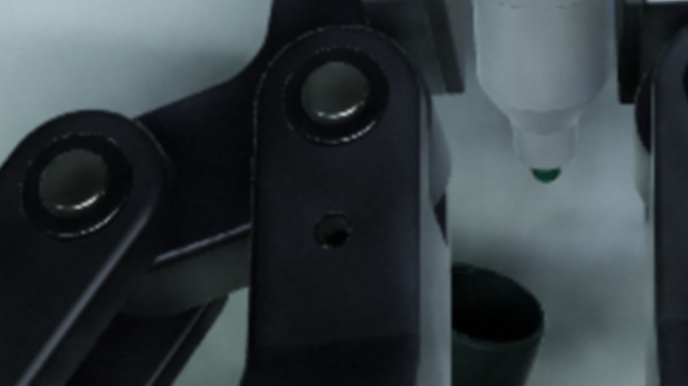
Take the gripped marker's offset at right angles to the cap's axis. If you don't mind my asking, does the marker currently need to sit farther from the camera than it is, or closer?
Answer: closer
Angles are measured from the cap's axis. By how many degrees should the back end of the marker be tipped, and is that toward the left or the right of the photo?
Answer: 16°, toward the right.
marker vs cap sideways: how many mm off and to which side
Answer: 2.4 mm, right
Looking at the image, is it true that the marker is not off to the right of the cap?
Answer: No
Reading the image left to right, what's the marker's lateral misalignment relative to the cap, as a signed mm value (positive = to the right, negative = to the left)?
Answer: +2.4 mm
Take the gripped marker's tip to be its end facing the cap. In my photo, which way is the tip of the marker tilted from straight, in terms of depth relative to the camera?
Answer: Away from the camera
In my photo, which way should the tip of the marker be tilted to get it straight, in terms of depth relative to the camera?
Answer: Toward the camera
